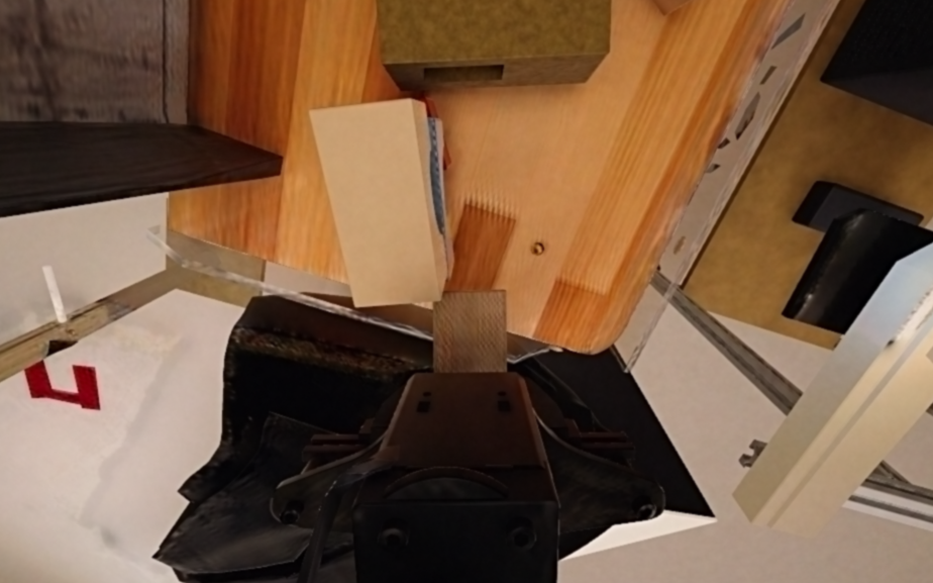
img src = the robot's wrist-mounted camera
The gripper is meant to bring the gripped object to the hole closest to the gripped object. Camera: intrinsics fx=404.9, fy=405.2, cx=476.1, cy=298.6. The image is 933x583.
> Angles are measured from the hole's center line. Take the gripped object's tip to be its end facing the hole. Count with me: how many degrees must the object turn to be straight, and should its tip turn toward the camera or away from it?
9 degrees, toward the camera.
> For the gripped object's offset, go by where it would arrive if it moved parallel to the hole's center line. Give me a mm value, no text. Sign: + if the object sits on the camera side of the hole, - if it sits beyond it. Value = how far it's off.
6.6
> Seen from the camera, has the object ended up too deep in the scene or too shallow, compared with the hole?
Too shallow
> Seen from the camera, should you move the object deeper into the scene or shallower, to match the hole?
Deeper
